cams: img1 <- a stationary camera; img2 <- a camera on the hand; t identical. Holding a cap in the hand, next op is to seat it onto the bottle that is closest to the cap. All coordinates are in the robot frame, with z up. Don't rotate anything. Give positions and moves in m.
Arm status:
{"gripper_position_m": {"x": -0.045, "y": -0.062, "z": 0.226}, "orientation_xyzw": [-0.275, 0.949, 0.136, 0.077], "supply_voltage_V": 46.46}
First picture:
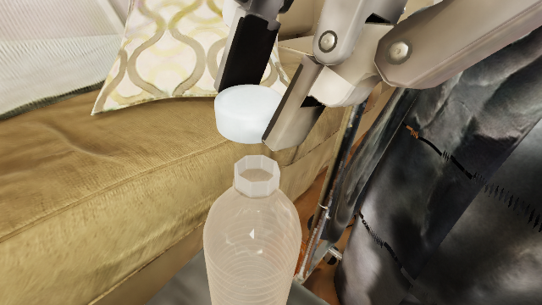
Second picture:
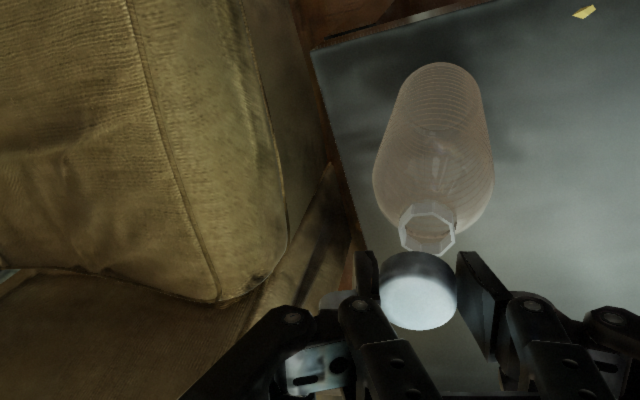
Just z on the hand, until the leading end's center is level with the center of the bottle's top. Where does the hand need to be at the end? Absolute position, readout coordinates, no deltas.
{"x": -0.045, "y": -0.062, "z": 0.200}
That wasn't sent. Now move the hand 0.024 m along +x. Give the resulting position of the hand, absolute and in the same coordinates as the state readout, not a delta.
{"x": -0.021, "y": -0.062, "z": 0.226}
